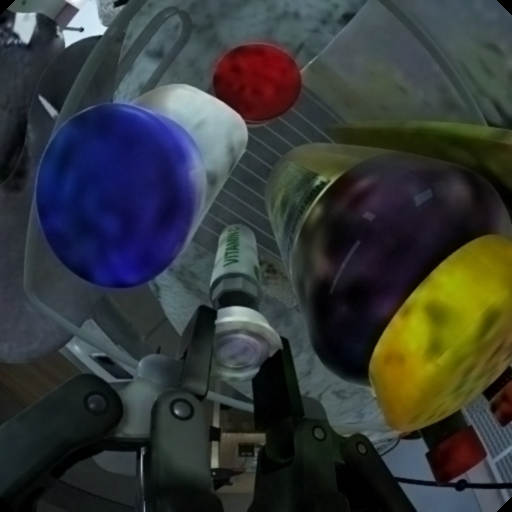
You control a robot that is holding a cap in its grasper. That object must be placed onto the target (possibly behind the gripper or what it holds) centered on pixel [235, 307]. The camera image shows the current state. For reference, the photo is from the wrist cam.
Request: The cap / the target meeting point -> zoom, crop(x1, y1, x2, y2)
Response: crop(150, 250, 280, 380)
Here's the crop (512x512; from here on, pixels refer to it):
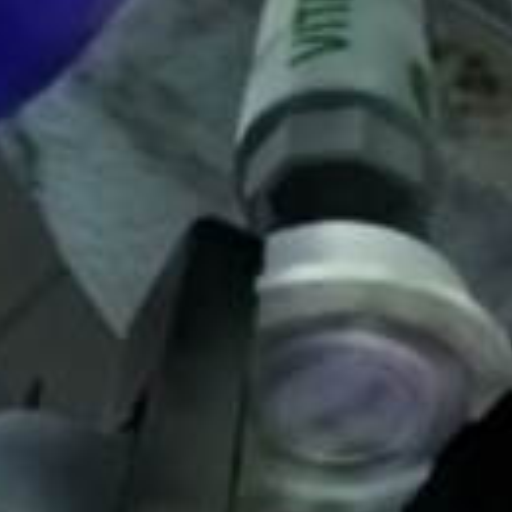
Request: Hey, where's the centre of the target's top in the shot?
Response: x=337, y=225
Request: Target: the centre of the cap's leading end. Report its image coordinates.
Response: x=338, y=327
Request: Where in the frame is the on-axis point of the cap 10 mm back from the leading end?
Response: x=341, y=393
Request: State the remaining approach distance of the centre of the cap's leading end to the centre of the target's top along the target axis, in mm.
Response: 19.2 mm
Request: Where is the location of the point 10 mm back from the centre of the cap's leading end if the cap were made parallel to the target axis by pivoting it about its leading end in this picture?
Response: x=337, y=398
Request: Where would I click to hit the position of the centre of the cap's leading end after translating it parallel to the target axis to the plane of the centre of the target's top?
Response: x=339, y=216
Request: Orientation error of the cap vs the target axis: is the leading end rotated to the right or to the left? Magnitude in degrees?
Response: Left, 2°
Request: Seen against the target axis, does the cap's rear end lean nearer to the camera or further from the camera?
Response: Nearer
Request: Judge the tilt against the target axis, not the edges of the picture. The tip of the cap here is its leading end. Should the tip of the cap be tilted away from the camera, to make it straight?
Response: No
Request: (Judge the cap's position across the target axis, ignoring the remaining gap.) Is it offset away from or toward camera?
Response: Toward
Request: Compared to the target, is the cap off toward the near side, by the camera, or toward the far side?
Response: Toward the near side, 1.5 mm.
